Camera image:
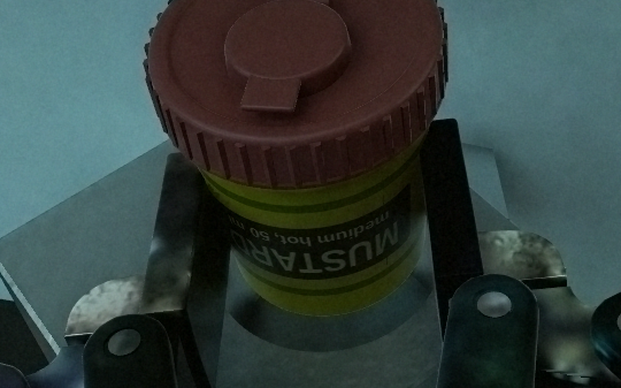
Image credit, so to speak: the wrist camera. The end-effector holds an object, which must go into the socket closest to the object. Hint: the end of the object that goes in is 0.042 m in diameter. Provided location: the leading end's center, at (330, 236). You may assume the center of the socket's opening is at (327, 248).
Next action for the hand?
It's lined up and straight, so push it straight in.
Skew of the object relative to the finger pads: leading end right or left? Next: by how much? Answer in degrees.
left, 1°
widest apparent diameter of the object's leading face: 192 px
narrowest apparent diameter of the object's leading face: 153 px
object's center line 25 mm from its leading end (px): (315, 153)
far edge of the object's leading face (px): (318, 165)
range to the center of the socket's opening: 20.7 cm
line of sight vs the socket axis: 36°
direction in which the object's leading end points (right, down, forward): [0.07, 0.69, 0.72]
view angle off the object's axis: 37°
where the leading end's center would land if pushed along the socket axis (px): (331, 244)
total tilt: 1°
